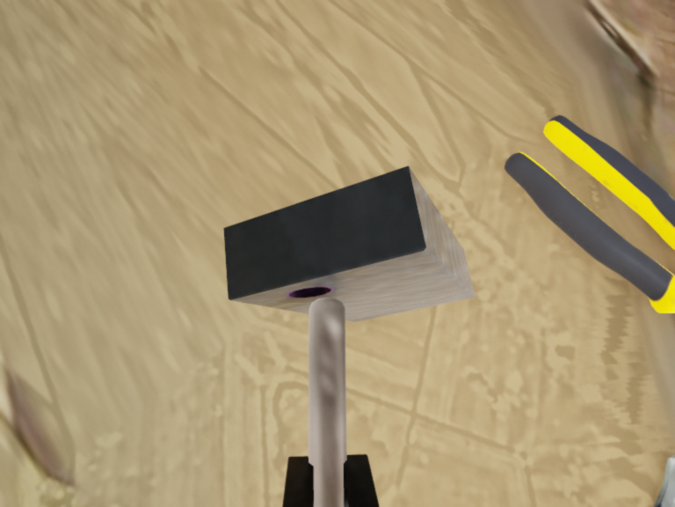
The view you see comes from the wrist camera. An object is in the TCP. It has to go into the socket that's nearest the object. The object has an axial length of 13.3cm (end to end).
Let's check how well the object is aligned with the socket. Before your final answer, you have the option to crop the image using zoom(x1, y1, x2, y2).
zoom(220, 260, 420, 460)
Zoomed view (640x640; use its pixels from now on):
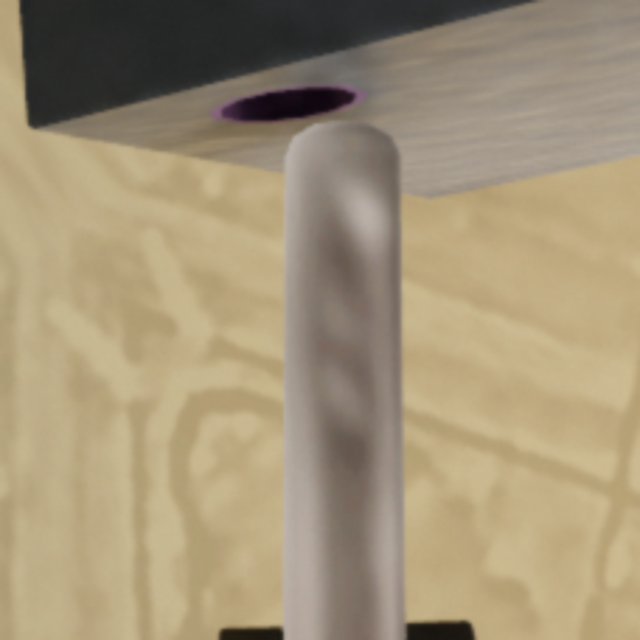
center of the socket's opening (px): (288, 105)
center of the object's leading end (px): (341, 120)
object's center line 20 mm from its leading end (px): (343, 315)
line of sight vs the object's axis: 85.3°
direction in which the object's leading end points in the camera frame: [-0.02, -0.98, 0.19]
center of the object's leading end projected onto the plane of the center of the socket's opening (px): (338, 102)

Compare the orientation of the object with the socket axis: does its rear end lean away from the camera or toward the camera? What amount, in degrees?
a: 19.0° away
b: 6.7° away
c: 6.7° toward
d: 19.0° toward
b

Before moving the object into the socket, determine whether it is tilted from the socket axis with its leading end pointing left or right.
right

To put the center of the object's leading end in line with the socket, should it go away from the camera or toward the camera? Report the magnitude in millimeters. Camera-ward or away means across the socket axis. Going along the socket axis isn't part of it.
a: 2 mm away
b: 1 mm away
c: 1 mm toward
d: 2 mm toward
d
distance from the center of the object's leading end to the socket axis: 6 mm
